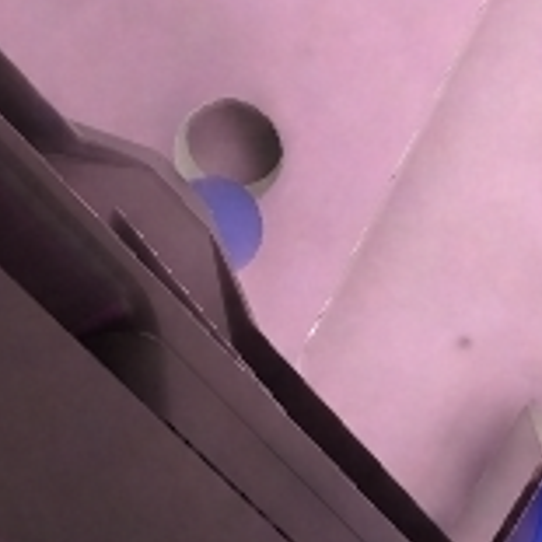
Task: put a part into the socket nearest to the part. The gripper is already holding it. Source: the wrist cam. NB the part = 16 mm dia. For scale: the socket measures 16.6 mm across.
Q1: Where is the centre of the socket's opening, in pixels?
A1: (228,153)

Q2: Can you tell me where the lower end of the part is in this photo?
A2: (213,226)

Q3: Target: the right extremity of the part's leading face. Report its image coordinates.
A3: (263,230)

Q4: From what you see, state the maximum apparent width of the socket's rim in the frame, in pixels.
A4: 108 px

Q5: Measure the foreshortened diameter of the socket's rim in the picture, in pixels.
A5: 103 px

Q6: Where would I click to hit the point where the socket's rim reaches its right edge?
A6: (282,155)

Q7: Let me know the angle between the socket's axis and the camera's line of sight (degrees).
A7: 13°

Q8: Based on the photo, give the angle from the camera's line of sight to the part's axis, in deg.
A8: 17°

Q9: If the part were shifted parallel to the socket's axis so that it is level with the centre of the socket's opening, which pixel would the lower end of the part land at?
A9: (217,218)

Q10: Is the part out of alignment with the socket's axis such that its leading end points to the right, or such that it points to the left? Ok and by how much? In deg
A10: Hard to tell from this view: probably between 7° left and 30° right. I'd look again from closer, or from another side.

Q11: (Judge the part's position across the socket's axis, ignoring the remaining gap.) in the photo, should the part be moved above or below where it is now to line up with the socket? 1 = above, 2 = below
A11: 1

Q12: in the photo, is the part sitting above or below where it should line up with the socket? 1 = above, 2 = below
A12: 2

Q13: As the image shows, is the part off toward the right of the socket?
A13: No

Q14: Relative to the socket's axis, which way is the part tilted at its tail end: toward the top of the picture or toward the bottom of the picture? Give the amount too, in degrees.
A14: Unclear from this view: somewhere between 21° up and 16° down. A closer look or another angle would help.
